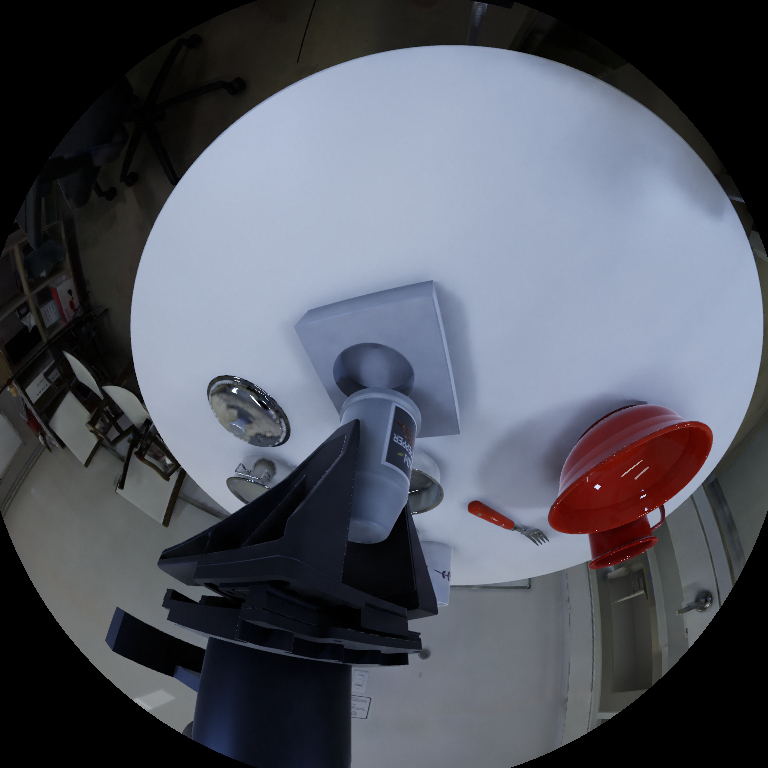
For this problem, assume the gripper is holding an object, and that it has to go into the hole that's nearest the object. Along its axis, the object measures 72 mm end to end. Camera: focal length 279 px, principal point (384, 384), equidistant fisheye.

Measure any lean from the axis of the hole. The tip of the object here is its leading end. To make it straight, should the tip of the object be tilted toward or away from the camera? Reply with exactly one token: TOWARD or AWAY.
TOWARD
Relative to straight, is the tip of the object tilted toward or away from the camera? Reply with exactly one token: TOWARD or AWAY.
AWAY
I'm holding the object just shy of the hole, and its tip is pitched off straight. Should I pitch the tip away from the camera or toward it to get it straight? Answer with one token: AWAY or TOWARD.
TOWARD
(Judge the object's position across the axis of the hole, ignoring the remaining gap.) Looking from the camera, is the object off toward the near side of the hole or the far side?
Far side
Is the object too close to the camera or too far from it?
Too far
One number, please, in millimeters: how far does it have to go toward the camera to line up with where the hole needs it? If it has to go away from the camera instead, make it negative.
+15.4 mm
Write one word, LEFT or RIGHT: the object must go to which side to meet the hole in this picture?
LEFT
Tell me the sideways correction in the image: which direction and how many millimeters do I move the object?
Left, 10.7 mm
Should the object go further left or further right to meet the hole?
left
